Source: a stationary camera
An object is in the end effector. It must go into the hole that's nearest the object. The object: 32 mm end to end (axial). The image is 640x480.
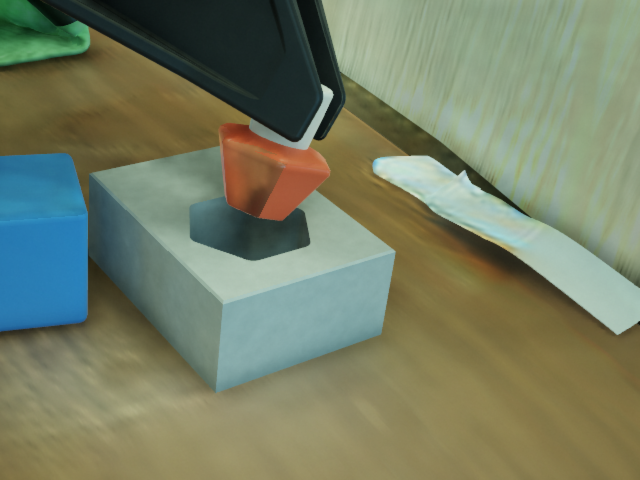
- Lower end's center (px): [253, 208]
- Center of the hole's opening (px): [249, 224]
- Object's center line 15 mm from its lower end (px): [274, 149]
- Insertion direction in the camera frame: [-0.11, 0.85, 0.51]
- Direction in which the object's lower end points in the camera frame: [-0.34, 0.91, 0.24]
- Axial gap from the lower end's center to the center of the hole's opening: 4.6 mm
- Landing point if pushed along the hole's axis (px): [251, 225]
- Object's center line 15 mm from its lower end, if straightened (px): [258, 151]
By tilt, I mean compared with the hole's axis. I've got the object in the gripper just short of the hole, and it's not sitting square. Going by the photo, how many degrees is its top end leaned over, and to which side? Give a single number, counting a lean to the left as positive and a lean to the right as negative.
-14°
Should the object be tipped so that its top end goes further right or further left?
left
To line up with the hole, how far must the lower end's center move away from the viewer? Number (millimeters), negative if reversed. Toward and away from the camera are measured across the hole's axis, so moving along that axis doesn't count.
0.3
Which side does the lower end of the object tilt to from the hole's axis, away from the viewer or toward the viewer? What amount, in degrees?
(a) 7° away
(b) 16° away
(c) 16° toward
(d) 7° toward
c
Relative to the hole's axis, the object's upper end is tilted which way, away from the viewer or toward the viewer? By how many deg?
Away, 16°
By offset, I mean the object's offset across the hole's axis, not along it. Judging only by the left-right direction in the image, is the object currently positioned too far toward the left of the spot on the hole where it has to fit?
No
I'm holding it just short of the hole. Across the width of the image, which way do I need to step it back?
To the left.
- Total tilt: 21°
